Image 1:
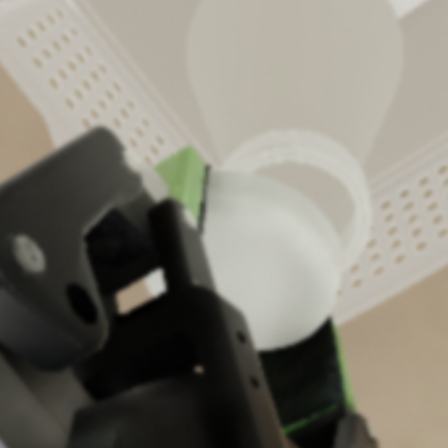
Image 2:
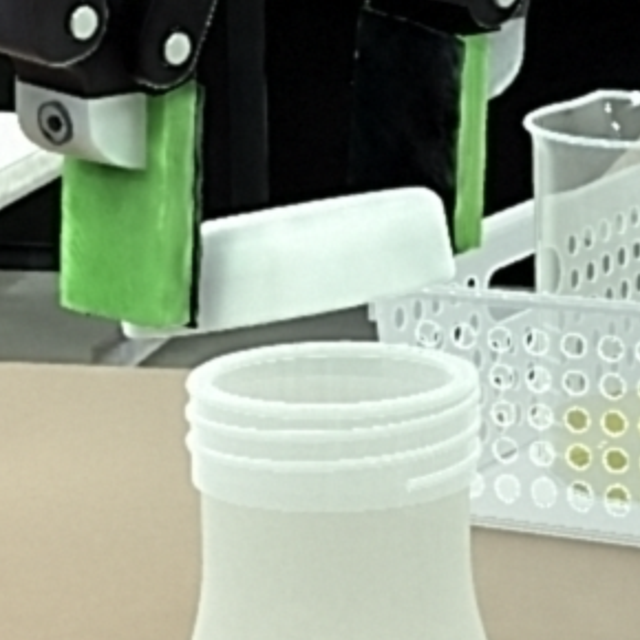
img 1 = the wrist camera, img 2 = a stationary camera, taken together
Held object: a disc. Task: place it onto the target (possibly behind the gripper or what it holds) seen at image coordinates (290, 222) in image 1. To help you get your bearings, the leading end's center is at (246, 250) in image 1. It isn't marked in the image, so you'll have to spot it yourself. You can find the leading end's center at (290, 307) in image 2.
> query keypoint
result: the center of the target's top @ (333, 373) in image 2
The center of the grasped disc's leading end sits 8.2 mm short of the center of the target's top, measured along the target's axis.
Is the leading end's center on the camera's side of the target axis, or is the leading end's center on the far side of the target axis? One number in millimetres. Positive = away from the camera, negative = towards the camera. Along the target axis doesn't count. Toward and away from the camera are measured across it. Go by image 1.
5.2

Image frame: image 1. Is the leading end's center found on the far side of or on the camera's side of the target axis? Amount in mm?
far side, 5.2 mm

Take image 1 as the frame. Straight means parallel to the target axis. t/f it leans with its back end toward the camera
false

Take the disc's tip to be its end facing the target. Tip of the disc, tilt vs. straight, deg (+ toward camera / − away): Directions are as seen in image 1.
8°

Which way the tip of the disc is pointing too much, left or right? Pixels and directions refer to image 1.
It points too much to the right.

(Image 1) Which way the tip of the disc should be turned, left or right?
It should be turned to the left.
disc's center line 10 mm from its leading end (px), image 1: (236, 274)
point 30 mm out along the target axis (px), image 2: (328, 182)
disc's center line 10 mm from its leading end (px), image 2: (279, 244)
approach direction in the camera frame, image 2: [0.02, 0.99, 0.15]
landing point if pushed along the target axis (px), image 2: (292, 358)
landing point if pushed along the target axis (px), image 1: (248, 234)

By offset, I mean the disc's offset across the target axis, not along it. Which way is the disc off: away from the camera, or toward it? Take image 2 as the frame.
away

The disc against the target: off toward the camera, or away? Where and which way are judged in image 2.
away
